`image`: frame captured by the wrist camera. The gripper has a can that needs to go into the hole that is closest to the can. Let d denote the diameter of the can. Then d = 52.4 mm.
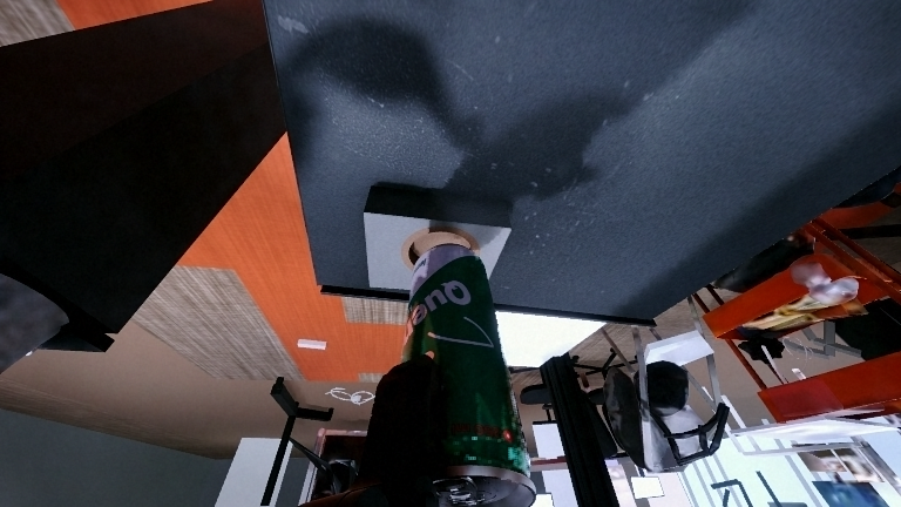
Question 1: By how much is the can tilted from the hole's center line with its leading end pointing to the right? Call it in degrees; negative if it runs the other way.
0
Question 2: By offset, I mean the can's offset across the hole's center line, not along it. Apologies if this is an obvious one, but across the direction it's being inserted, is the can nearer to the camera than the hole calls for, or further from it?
nearer
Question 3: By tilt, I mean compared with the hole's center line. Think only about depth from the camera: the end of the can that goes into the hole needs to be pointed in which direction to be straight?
Toward the camera
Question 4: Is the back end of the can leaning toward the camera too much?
Yes
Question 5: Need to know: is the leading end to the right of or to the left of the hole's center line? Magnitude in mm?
right, 6.4 mm
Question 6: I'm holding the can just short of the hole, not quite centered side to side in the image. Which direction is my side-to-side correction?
Leftward.
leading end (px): (449, 269)
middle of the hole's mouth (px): (440, 255)
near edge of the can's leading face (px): (448, 242)
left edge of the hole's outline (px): (408, 255)
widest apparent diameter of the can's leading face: 63 px
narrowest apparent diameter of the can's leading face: 50 px
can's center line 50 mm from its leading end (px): (451, 320)
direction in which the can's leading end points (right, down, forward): [-0.03, -0.55, 0.83]
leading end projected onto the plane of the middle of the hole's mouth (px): (447, 237)
